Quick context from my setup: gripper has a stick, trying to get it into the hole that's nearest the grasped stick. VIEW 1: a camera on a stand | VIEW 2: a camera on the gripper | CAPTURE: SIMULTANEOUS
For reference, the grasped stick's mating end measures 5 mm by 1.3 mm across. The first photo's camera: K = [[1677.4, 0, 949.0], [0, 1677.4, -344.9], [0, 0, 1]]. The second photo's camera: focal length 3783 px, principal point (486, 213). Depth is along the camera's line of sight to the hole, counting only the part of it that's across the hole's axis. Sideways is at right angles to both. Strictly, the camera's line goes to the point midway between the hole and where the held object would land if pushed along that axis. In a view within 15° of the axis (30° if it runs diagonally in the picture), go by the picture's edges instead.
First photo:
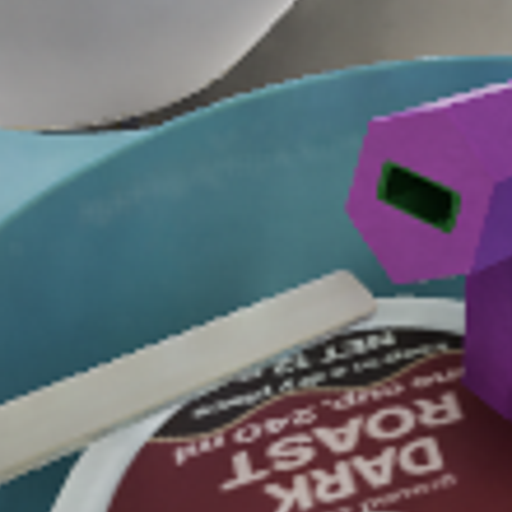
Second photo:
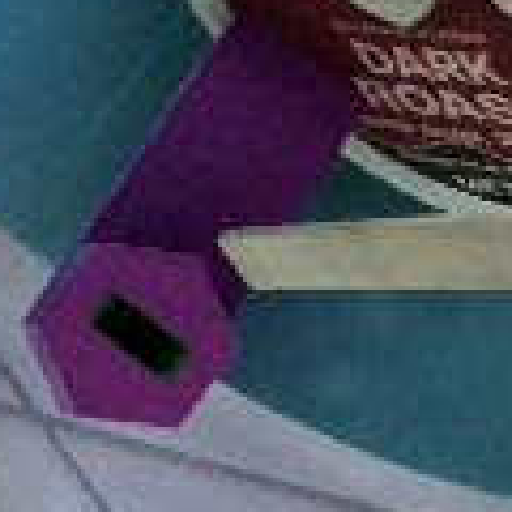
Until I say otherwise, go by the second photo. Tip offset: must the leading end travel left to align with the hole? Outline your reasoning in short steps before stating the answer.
Leading end at (239, 259), hole at (140, 336)
Gap along the axis ≈ 0.5 mm
Pushed straight in, it lands at (238, 259)
Its miss has a component of 98.4 px right
Scale that way ≈ 13.27 px/mm
Offset = 98.4 / 13.27 = 7.4 mm
Final answer: Yes
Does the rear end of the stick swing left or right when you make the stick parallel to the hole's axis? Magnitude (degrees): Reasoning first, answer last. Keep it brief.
Leading end at (239, 259)
50 mm back along its center line: (412, 258)
If it were straight, that would be at (347, 253)
The difference has a component of 65.6 px right
At about 15.83 px/mm, that's 65.6 / 15.83 = 4.1 mm
Its rear end leans asin(4.1 / 50) = 5° that way, so its leading end points left
Final answer: Left, 5°
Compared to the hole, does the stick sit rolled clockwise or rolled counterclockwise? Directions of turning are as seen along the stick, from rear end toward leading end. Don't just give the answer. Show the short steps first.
Across its leading end, its midline runs from (220, 233) to (258, 285)
Matched to the hole, that would run from (214, 239) to (264, 278)
So it's rolled about 16° clockwise
Final answer: Clockwise
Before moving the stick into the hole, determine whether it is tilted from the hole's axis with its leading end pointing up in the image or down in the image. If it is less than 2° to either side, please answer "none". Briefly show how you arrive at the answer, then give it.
Leading end at (239, 259)
50 mm back along its center line: (412, 258)
If it were straight, that would be at (347, 253)
The difference has a component of 4.5 px down in the image
At about 16.06 px/mm, that's 4.5 / 16.06 = 0.3 mm
Its rear end leans asin(0.3 / 50) = 0° that way
Final answer: none
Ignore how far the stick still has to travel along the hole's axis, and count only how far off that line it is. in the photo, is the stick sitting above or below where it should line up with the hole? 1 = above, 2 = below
1
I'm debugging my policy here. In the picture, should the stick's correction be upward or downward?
Downward
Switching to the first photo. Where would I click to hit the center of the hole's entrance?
(418, 196)
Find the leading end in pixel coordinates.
(361, 293)
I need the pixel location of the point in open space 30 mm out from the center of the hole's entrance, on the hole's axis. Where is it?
(111, 307)
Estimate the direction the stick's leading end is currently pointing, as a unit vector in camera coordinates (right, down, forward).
[0.43, 0.04, 0.90]
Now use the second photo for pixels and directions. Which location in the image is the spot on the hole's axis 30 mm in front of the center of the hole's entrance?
(188, 342)
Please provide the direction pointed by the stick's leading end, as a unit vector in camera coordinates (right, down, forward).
[-0.28, 0.01, 0.96]
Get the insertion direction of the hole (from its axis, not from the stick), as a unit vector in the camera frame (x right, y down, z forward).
[-0.20, 0.02, 0.98]
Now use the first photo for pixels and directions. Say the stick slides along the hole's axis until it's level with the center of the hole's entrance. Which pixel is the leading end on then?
(365, 291)
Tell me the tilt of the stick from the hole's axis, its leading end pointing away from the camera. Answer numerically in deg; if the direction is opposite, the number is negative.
-5
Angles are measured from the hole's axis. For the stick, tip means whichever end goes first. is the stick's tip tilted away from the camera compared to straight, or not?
no
